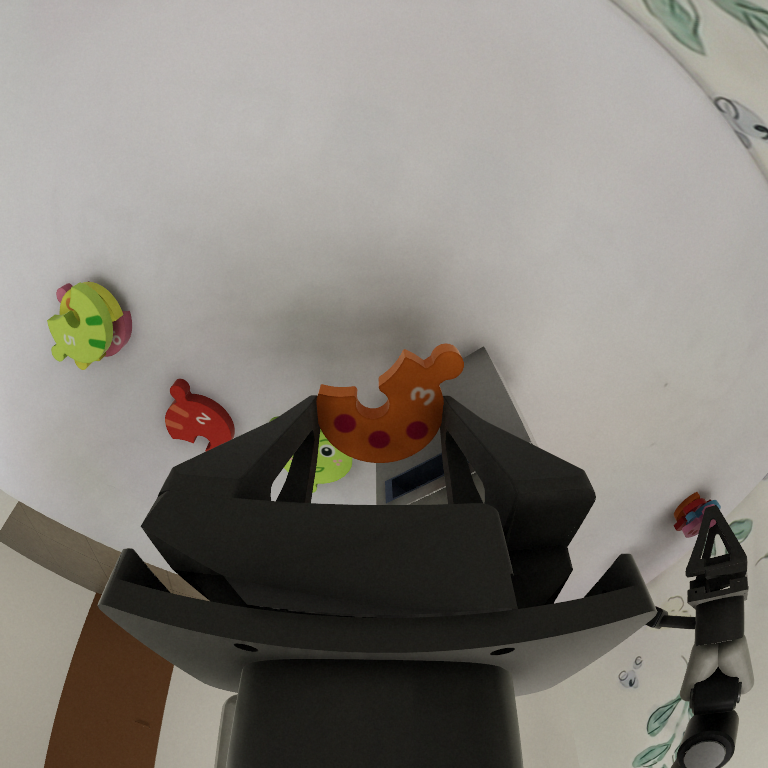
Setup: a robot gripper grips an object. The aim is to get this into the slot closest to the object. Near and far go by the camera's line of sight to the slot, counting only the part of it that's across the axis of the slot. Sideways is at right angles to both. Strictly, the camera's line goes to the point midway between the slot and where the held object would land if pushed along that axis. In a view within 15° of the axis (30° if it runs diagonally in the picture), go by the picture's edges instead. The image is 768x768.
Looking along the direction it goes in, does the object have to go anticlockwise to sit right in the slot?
No
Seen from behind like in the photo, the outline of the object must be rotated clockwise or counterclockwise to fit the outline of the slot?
clockwise
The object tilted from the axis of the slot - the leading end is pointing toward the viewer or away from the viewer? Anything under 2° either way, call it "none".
toward
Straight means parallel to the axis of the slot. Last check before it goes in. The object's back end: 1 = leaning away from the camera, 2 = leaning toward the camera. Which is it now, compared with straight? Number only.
1
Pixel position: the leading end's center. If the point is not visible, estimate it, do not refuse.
(414, 448)
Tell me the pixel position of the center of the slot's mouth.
(434, 468)
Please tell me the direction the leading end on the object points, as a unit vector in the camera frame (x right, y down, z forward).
[0.58, 0.72, 0.38]
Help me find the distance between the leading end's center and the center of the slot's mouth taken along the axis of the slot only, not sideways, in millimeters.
16.1
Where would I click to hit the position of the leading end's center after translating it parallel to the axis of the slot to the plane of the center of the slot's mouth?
(433, 468)
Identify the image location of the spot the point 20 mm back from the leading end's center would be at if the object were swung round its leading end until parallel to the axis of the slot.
(386, 418)
